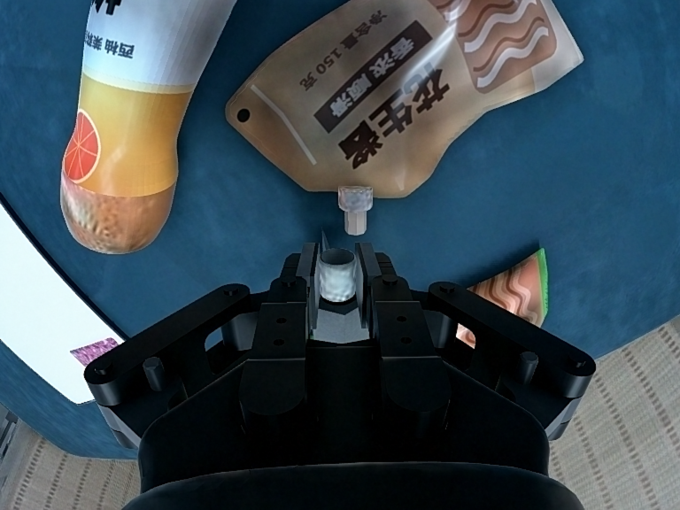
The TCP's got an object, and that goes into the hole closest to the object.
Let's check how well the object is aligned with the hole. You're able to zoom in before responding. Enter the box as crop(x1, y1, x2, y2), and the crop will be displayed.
crop(280, 210, 390, 320)
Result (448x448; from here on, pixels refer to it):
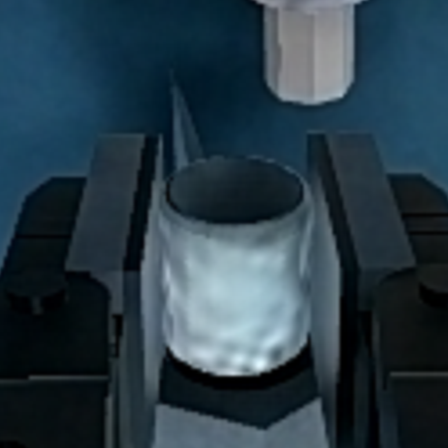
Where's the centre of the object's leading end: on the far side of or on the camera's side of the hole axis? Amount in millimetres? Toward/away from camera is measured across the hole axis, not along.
camera's side, 5.9 mm
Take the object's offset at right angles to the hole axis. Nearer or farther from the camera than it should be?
nearer
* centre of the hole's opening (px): x=240, y=336
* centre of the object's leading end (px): x=235, y=336
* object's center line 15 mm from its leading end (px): x=234, y=223
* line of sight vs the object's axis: 52°
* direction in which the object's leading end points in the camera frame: [0.00, 0.85, 0.52]
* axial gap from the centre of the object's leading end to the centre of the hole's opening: 5.1 mm
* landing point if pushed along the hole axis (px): x=236, y=370
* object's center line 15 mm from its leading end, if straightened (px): x=233, y=227
